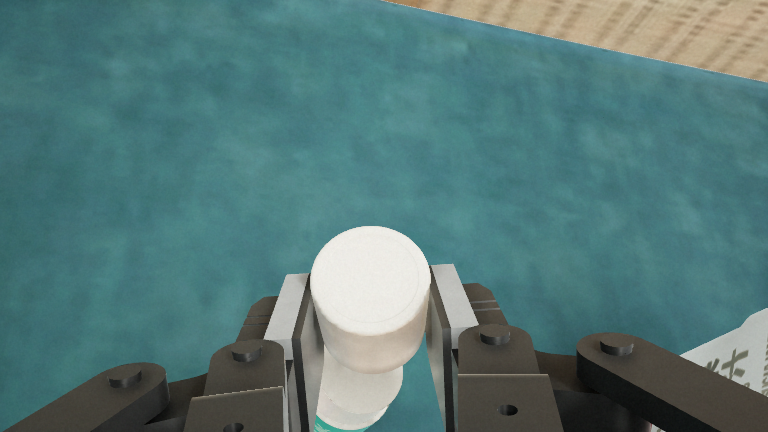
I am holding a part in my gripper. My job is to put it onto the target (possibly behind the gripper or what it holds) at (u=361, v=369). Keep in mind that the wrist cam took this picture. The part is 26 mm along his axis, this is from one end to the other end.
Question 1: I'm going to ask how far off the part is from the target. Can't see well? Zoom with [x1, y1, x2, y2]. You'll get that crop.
[280, 192, 520, 432]
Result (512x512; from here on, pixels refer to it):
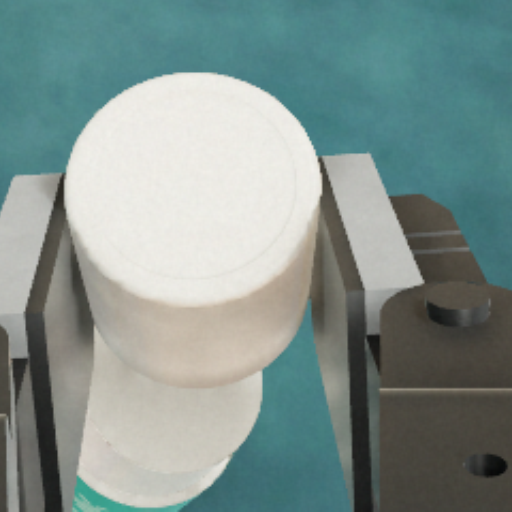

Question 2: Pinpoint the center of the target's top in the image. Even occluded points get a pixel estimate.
(173, 377)

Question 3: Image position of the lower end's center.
(198, 280)

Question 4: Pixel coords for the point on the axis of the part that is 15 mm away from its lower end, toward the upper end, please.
(195, 226)

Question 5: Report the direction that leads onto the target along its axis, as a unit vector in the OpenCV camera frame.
[-0.25, 0.46, 0.85]

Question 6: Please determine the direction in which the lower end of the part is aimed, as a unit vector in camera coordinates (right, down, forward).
[0.01, 0.51, 0.86]

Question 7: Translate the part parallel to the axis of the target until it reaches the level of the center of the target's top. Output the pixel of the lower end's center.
(173, 313)

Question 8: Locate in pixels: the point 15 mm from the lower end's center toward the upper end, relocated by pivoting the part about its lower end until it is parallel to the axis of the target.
(232, 233)

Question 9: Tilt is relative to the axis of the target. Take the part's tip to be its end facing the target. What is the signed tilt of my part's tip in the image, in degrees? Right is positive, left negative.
15°

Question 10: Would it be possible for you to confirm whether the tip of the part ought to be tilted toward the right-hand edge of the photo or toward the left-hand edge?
It ought to be tilted toward the left-hand edge.

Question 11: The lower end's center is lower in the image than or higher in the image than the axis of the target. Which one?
higher

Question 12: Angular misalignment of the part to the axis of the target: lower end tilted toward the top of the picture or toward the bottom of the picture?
down

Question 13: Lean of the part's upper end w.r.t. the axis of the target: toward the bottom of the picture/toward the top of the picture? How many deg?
2° up
